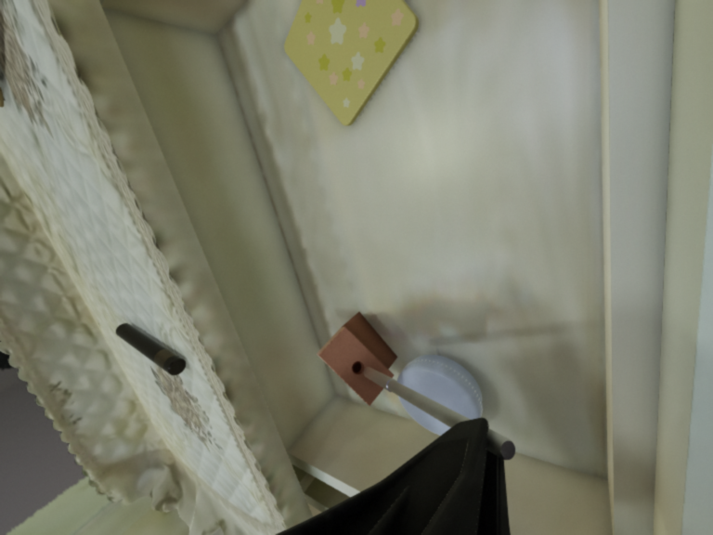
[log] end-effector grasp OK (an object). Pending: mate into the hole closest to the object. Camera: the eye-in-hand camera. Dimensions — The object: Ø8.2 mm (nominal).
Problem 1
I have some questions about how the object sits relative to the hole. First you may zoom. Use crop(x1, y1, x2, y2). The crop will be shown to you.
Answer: crop(340, 320, 440, 420)
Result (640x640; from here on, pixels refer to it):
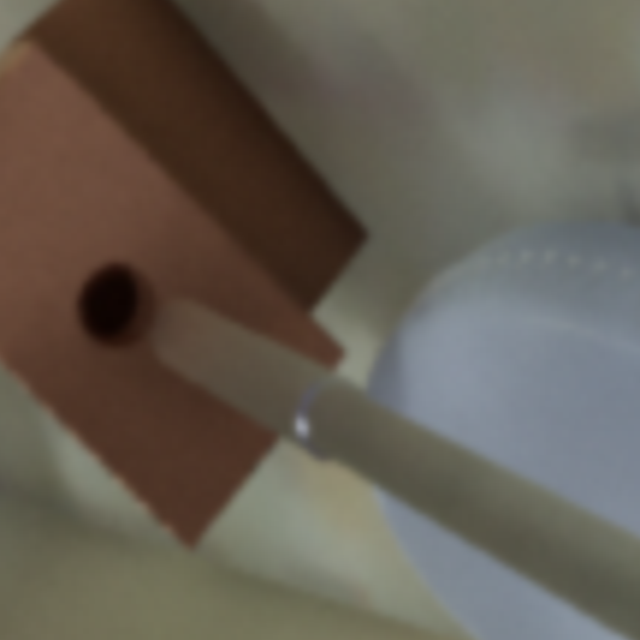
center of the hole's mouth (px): (117, 305)
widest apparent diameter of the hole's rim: 84 px
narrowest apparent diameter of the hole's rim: 77 px
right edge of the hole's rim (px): (156, 304)
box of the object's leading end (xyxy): [151, 300, 212, 367]
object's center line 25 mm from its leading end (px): (250, 372)
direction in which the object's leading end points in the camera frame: [-0.28, 0.16, 0.95]
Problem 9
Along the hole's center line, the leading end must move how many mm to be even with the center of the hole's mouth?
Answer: Can't tell exactly when looking along the axis: about 13 to 42 mm. A look from the side would help.
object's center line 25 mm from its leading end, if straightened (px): (234, 357)
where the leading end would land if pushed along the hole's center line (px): (139, 315)
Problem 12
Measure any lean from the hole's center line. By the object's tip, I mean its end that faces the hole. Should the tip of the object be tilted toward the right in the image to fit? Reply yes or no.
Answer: yes
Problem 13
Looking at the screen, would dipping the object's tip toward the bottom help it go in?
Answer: Yes
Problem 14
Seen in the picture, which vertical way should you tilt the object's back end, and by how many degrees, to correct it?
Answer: Up, 4°
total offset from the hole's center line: 3.4 mm
